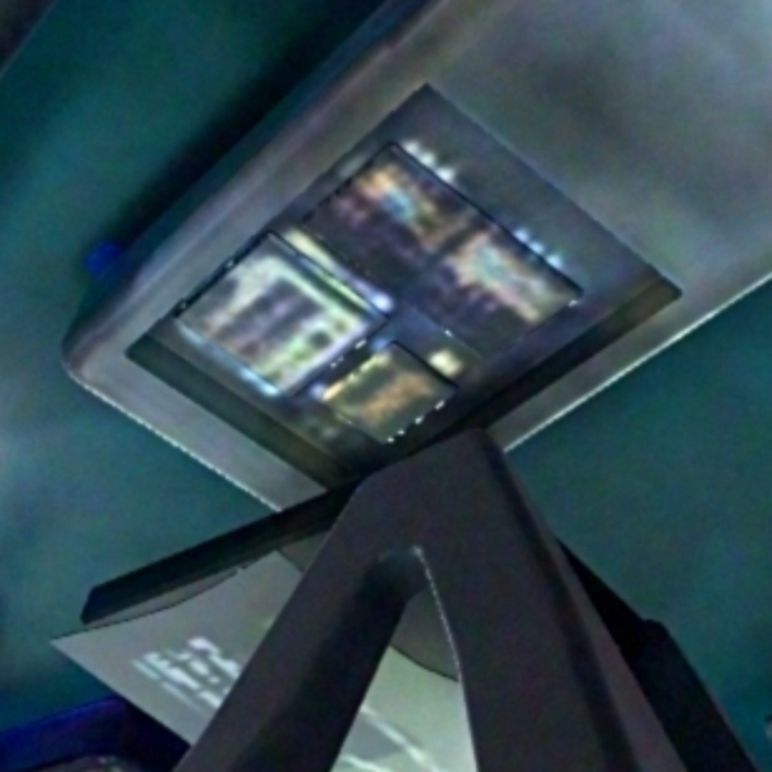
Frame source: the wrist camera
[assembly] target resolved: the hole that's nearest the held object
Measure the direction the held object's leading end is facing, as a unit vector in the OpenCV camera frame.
[0.13, -0.70, 0.70]

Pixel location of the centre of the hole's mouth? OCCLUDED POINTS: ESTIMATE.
(389, 324)

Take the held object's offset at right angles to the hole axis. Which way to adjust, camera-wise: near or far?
Near.

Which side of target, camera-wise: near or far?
Far.

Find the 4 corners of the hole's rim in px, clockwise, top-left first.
(118, 353), (425, 79), (688, 293), (362, 513)

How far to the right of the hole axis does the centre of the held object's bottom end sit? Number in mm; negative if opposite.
+4.5

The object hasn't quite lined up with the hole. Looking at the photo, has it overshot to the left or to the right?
It has overshot to the right.

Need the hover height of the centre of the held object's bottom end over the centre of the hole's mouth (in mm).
23.0 mm

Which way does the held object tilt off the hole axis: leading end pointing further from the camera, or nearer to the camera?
Nearer

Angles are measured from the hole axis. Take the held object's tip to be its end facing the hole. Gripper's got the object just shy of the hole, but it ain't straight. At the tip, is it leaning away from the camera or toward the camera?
Toward

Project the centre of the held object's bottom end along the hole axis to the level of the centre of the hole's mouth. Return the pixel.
(400, 447)

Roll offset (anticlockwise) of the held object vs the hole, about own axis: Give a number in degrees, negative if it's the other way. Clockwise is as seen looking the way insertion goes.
-11

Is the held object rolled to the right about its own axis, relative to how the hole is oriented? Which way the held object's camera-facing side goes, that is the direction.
Yes

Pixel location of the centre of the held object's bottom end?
(363, 602)
